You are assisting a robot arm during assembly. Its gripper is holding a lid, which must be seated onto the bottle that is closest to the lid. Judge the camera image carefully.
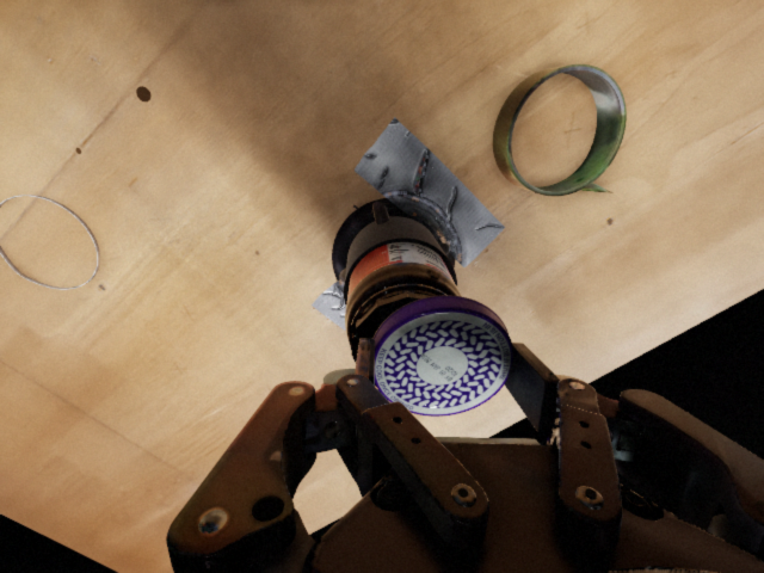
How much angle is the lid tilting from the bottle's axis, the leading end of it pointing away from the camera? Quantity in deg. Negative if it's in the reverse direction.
-5

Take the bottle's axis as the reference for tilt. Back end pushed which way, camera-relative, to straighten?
Toward the camera.

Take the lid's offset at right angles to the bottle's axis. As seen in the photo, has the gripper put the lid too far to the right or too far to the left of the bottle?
It has put it too far to the right.
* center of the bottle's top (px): (410, 350)
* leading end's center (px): (439, 354)
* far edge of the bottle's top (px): (421, 394)
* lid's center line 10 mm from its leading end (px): (442, 368)
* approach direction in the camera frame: [-0.02, -0.41, 0.91]
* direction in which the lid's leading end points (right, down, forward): [-0.01, -0.49, 0.87]
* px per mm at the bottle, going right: 2.0
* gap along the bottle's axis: 9.2 mm
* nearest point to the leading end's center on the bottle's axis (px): (412, 361)
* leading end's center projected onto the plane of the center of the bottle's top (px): (436, 343)
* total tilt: 5°
